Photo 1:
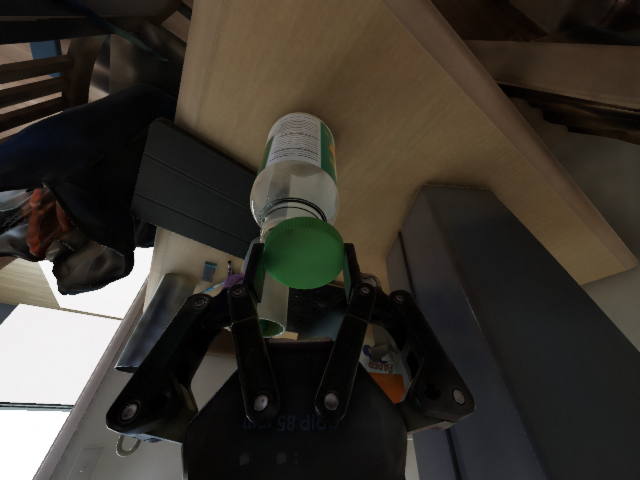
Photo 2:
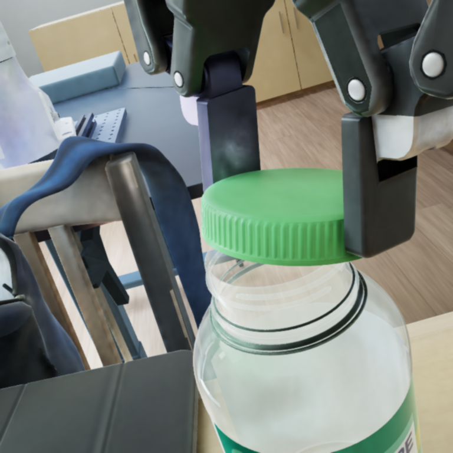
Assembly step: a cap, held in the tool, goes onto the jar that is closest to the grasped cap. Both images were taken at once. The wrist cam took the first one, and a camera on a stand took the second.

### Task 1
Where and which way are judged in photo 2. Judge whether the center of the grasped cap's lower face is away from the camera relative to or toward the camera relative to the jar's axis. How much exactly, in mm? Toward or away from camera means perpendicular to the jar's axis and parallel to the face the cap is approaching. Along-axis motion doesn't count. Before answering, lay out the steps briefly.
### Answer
Photo 2: leading end at (296, 226), jar at (272, 245)
Photo 1: leading end at (304, 251), jar at (291, 244)
Let g be the gap along the axis, d the offset away from photo 2's camera, and s the offset to the right in photo 2
s ≈ 8.9 mm
In photo 2 it looks 4.0 mm out along the axis: 0.86 g + 0.5 d - 0.01 s = 4.0
In photo 1 it looks 10.3 mm across the axis (right is positive): -0.87 d + 0.5 s = 10.3
Solving: g = 8.7 mm, d = -6.7 mm
=> 6.7 mm toward
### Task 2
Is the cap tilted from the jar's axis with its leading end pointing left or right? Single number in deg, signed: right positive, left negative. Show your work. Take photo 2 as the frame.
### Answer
Leading end at (296, 226)
10 mm back along its center line: (296, 196)
If it were straight, that would be at (290, 198)
The difference has a component of 6.8 px right
At about 3.3 px/mm, that's 6.8 / 3.3 = 2.1 mm
Its rear end leans asin(2.1 / 10) = 12° that way, so its leading end points left
=> -12
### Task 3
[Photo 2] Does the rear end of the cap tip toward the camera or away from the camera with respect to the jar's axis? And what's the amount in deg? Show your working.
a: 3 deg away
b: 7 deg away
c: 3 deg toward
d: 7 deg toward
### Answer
Leading end at (296, 226)
10 mm back along its center line: (296, 196)
If it were straight, that would be at (290, 198)
The difference has a component of 1.8 px away from the camera
At about 1.42 px/mm, that's 1.8 / 1.42 = 1.3 mm
Its rear end leans asin(1.3 / 10) = 7° that way, so its leading end points toward the camera
=> b
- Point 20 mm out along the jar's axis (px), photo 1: (289, 265)
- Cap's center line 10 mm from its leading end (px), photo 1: (304, 259)
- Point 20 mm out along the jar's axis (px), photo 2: (259, 192)
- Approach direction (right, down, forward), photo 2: [0.25, 0.86, 0.45]
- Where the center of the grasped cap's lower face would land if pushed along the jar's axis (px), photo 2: (301, 249)
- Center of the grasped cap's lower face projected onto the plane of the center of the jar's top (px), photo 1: (305, 242)
